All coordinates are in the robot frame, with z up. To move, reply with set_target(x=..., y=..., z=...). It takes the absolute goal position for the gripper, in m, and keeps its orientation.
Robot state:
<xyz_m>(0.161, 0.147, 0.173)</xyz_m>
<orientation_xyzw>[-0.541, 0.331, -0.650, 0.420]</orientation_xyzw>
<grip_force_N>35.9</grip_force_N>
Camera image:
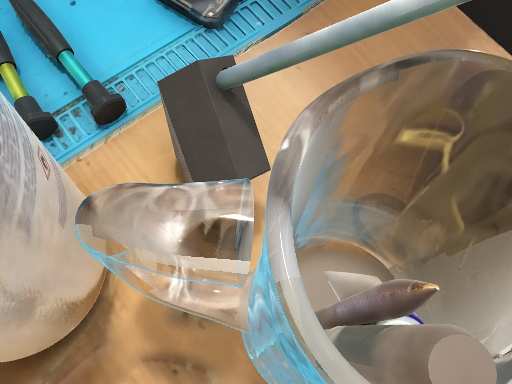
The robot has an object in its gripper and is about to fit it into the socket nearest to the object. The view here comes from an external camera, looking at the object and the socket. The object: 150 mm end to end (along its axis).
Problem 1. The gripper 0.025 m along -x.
set_target(x=0.136, y=0.147, z=0.173)
